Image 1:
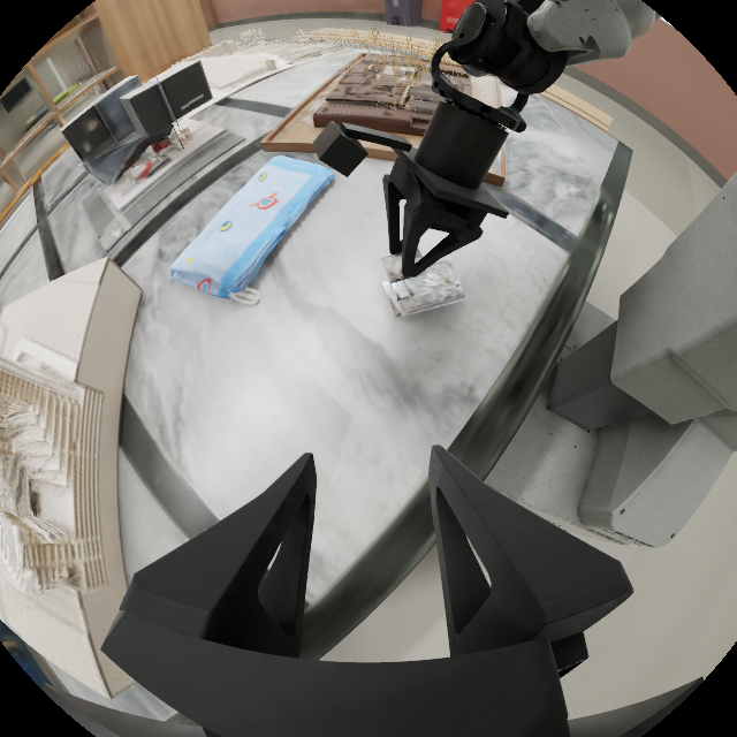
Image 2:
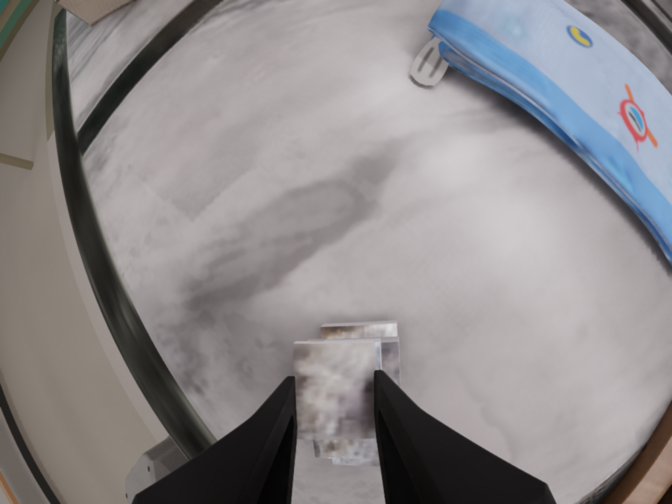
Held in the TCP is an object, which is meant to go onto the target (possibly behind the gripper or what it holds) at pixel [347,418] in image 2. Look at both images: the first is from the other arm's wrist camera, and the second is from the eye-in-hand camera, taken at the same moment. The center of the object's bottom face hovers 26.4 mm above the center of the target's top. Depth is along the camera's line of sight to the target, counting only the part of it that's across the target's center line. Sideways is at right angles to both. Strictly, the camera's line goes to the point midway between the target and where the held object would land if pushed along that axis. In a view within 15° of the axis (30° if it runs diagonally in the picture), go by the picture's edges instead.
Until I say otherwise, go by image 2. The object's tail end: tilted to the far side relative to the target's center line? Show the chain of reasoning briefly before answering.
Leading end at x=334, y=388
10 mm back along its center line: x=334, y=394
If it were straight, that would be at x=328, y=398
The difference has a component of 5.2 px to the near side
At about 2.36 px/mm, that's 5.2 / 2.36 = 2.2 mm
Its tail end leans asin(2.2 / 10) = 13° that way, so its leading end points to the far side
Answer: no

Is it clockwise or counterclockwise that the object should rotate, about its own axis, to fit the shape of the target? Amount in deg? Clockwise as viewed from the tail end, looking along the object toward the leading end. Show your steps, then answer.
Across its leading end, its midline runs from x=296, y=387 to x=372, y=387
Matched to the target, that would run from x=297, y=389 to x=372, y=385
So it's rolled about 3° clockwise
Answer: 3 deg counterclockwise

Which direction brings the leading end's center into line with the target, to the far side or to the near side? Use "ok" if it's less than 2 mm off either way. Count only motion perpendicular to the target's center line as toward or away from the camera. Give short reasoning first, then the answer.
Image 2: leading end at x=334, y=388, target at x=347, y=418
Image 1: leading end at x=405, y=268, target at x=428, y=278
Let g be the gap along the axis, d the offset away from image 2's camera, and s the offset to the right in image 2
s ≈ -10.6 mm
In image 2 it looks -9.7 mm out along the axis: 0.51 g + 0.86 d + 0.06 s = -9.7
In image 1 it looks -24.4 mm across the axis (right is positive): 0.99 d - 0.14 s = -24.4
Solving: g = 26.3 mm, d = -26.1 mm
Answer: far side
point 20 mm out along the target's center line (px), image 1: x=431, y=267
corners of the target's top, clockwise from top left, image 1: x=400, y=271, x=444, y=261, x=456, y=285, x=410, y=296
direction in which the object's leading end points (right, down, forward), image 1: [0.22, 0.47, 0.86]
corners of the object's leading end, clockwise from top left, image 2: x=295, y=341, x=372, y=340, x=372, y=430, x=298, y=431
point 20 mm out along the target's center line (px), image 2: x=339, y=438
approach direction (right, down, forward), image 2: [0.21, 0.04, 0.98]
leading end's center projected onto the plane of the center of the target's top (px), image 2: x=346, y=367
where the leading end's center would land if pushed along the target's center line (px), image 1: x=403, y=282
